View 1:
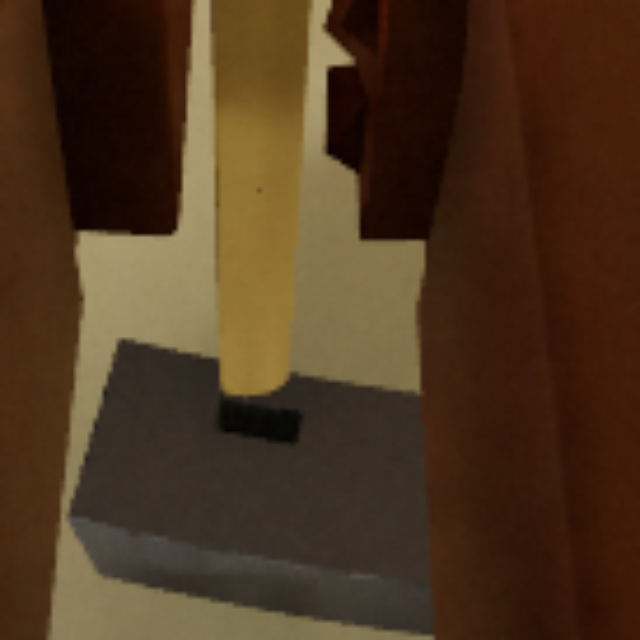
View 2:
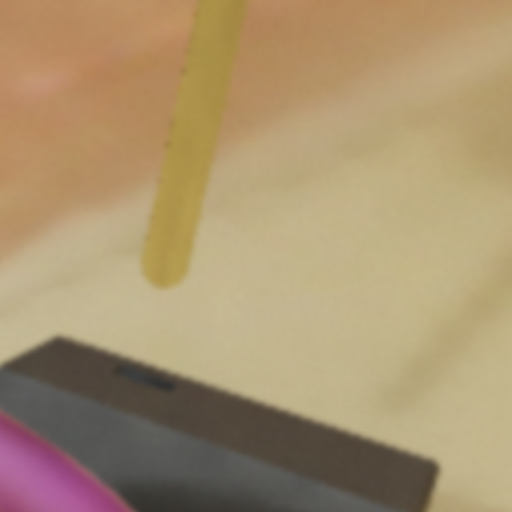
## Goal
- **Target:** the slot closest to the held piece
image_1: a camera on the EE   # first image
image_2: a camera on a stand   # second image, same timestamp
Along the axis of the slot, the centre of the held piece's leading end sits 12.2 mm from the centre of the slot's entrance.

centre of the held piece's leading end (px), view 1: (253, 388)
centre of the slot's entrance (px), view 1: (257, 421)
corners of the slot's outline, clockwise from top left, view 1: (220, 396), (303, 412), (296, 445), (212, 429)
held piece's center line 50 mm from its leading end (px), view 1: (259, 92)
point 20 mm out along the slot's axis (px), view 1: (261, 368)
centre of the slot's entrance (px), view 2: (144, 378)
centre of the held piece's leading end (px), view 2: (159, 286)
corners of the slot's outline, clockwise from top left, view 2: (110, 371), (120, 365), (178, 385), (169, 391)
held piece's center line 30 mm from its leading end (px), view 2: (211, 51)
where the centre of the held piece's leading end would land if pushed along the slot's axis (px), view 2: (140, 376)
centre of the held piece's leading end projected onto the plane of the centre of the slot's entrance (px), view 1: (252, 419)

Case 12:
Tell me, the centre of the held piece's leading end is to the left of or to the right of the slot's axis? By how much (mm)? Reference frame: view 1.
left, 0.6 mm

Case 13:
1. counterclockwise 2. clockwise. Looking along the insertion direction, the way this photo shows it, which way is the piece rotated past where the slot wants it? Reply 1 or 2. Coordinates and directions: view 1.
1

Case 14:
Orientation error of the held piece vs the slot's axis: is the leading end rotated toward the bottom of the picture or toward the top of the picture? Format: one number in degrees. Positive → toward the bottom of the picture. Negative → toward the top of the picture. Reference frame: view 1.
8
